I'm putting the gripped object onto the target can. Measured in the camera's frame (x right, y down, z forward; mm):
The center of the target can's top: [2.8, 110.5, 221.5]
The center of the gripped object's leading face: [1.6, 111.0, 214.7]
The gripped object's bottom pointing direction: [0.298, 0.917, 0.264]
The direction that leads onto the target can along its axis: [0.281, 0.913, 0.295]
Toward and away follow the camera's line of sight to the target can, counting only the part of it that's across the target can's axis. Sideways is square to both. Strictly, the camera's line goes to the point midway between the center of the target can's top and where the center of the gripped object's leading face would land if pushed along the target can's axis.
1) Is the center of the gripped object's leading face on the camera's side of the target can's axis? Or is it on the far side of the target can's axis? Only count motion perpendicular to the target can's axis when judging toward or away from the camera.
camera's side

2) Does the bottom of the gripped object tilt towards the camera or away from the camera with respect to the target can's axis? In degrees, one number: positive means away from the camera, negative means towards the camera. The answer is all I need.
-2

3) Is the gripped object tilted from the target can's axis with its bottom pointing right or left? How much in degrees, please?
right, 1 degree

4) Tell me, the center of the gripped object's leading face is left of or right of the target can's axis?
left
